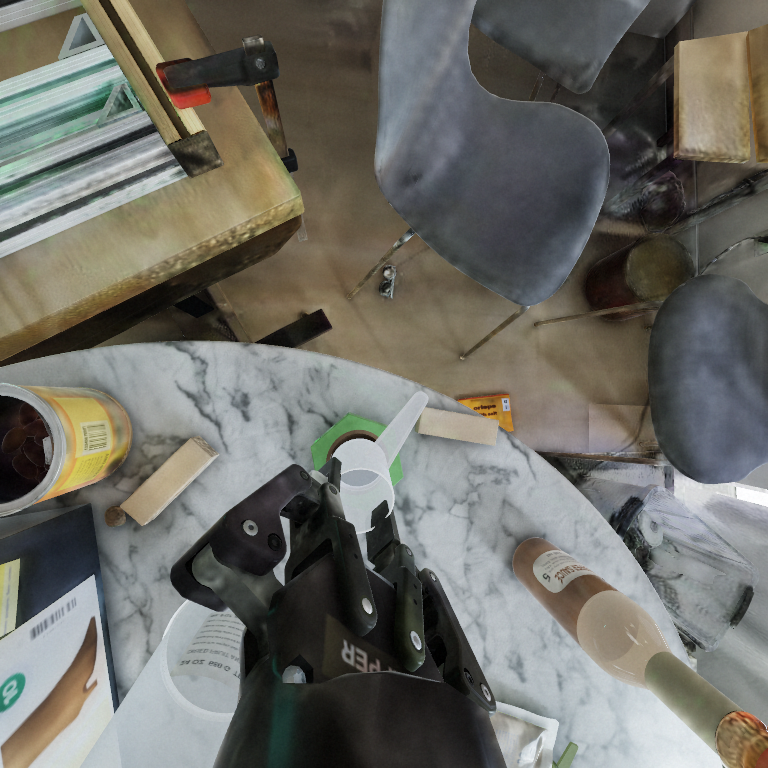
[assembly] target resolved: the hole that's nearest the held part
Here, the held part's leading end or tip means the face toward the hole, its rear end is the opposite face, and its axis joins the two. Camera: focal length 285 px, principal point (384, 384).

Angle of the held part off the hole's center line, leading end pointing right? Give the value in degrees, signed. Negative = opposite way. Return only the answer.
1
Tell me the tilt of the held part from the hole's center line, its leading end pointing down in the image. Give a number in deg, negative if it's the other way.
-16
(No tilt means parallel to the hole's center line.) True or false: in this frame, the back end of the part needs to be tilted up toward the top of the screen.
True
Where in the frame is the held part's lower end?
(358, 463)
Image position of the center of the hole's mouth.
(357, 462)
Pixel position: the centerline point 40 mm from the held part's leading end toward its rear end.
(359, 493)
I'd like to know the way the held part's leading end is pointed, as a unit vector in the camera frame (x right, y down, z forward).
[-0.09, -0.23, 0.97]
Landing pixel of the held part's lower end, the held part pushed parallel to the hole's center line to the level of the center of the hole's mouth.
(358, 461)
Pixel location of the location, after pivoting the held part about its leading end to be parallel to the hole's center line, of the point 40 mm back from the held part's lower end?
(360, 477)
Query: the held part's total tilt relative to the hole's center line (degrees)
16 degrees
